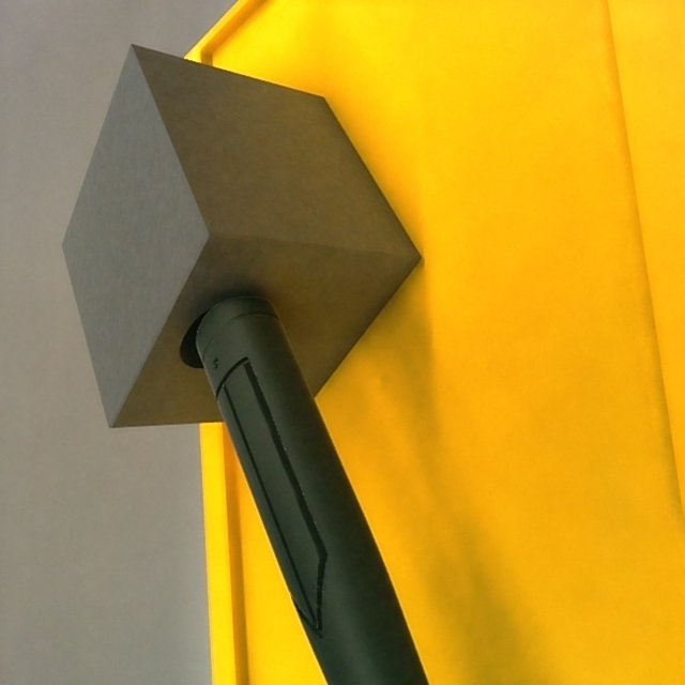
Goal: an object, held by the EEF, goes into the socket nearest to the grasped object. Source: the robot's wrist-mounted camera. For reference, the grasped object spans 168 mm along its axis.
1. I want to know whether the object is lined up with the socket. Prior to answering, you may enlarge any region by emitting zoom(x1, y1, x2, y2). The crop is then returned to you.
zoom(50, 190, 470, 610)
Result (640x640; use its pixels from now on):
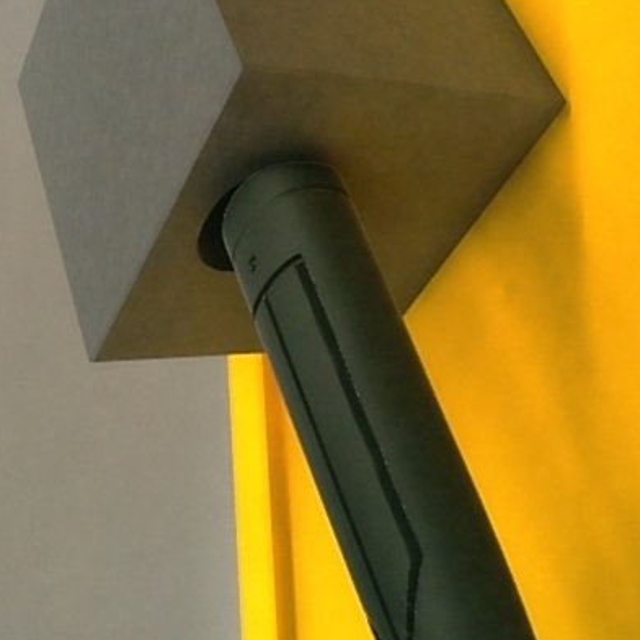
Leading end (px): (278, 197)
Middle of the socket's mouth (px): (264, 222)
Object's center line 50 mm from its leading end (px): (420, 554)
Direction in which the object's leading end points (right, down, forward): [-0.38, -0.77, 0.52]
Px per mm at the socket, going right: 7.6
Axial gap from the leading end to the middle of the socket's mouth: 0.8 mm
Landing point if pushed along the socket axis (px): (276, 193)
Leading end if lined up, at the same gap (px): (266, 226)
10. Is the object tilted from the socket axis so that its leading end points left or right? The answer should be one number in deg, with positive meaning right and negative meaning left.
+0.1
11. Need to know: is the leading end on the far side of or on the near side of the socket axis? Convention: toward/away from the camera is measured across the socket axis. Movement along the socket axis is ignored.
Near side
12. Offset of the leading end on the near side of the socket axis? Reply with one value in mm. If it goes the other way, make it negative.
+5.1
